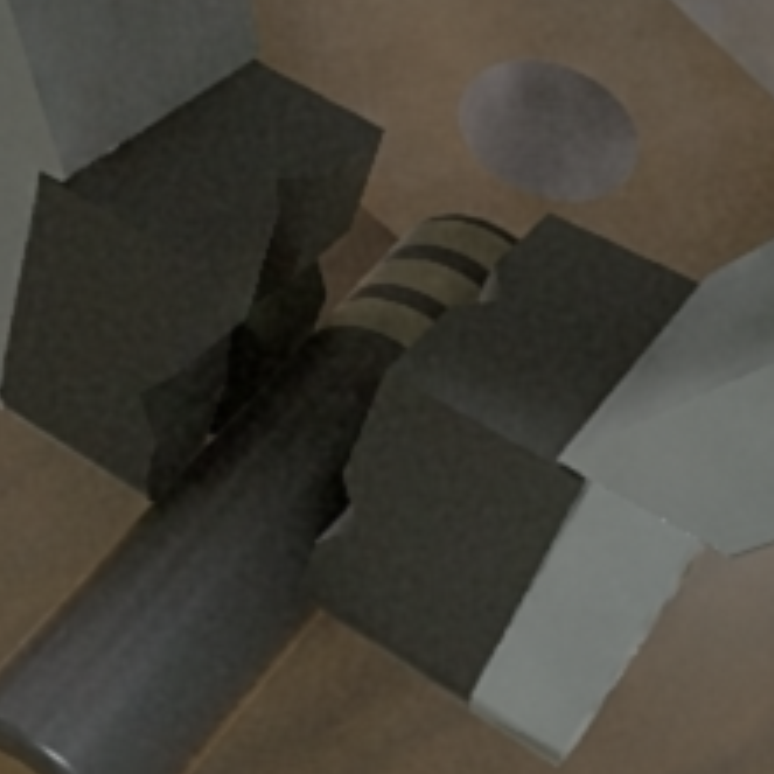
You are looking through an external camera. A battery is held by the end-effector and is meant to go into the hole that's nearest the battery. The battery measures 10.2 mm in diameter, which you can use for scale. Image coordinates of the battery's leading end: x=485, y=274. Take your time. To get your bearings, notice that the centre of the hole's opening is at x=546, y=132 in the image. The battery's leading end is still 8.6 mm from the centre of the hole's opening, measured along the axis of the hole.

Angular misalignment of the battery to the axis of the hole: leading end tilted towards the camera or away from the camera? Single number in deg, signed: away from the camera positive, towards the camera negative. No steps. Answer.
+6.4

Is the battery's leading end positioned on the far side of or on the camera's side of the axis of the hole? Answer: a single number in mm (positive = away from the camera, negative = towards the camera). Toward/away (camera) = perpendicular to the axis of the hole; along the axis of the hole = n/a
+3.8

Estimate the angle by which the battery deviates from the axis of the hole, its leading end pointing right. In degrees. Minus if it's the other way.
+8.7

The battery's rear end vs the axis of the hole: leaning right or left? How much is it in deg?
8.7 degrees left

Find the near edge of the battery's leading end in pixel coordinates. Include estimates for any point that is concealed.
x=518, y=218

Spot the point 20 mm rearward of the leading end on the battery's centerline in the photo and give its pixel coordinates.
x=306, y=478

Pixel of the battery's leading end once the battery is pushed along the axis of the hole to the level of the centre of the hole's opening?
x=538, y=178

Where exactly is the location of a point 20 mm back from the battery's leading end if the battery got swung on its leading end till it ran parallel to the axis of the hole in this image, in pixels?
x=343, y=528
